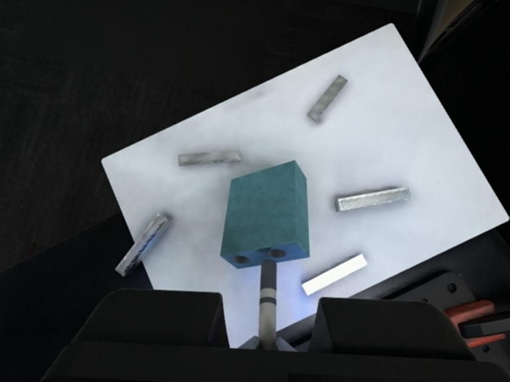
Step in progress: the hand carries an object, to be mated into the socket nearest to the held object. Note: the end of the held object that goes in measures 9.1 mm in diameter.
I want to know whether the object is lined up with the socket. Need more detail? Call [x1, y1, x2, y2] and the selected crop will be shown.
[210, 220, 310, 320]
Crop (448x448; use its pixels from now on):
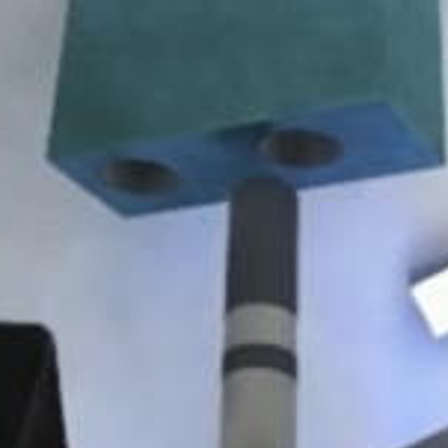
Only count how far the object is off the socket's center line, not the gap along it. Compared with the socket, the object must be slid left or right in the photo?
Right
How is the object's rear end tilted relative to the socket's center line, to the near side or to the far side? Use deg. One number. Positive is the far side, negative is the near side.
-8
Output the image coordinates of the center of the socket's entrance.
(299, 149)
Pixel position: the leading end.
(264, 192)
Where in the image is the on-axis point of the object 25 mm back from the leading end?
(259, 375)
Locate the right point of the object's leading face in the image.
(298, 194)
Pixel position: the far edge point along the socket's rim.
(298, 167)
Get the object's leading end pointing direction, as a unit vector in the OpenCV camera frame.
[0.05, -0.71, 0.71]
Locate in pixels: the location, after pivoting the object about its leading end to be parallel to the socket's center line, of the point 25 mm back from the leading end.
(255, 386)
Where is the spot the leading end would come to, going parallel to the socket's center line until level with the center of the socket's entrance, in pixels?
(265, 147)
